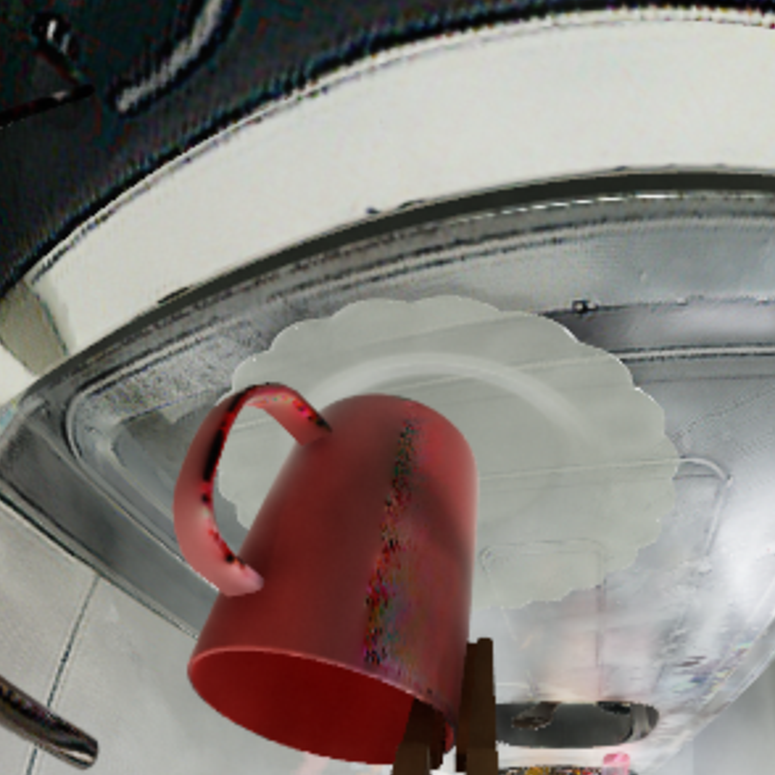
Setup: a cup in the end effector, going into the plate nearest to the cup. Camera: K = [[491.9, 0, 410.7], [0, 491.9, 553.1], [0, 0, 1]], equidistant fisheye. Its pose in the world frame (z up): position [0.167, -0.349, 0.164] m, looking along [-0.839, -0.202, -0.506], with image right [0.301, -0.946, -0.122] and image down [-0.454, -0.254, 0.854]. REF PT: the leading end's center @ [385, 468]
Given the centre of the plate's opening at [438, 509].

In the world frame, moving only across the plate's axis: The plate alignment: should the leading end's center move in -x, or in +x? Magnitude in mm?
-x, 26 mm
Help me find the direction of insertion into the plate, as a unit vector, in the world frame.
[0.00, 0.00, -1.00]
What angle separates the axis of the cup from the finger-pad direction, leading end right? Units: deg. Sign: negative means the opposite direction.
+1
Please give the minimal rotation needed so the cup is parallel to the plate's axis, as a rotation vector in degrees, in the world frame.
[5, -9, 0]
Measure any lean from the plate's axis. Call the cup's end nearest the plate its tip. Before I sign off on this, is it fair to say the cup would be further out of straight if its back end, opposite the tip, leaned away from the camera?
No
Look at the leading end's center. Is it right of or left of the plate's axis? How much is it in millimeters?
left, 25 mm
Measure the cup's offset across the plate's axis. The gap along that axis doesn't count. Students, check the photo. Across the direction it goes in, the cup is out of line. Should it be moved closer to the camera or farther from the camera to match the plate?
Farther
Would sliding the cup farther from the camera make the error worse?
No
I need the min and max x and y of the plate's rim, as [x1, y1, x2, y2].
[226, 319, 659, 604]
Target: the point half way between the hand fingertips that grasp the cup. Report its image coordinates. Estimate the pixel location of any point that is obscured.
[460, 652]
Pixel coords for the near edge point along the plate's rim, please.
[480, 323]
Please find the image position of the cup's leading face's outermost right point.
[475, 485]
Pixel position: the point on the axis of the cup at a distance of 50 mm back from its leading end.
[358, 563]
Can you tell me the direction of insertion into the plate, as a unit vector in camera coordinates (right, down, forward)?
[0.12, -0.85, 0.51]
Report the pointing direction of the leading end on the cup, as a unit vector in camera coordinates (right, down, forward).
[0.15, -0.74, 0.65]
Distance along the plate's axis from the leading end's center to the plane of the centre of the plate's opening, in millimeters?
7 mm
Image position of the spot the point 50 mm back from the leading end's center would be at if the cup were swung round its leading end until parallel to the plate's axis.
[364, 578]
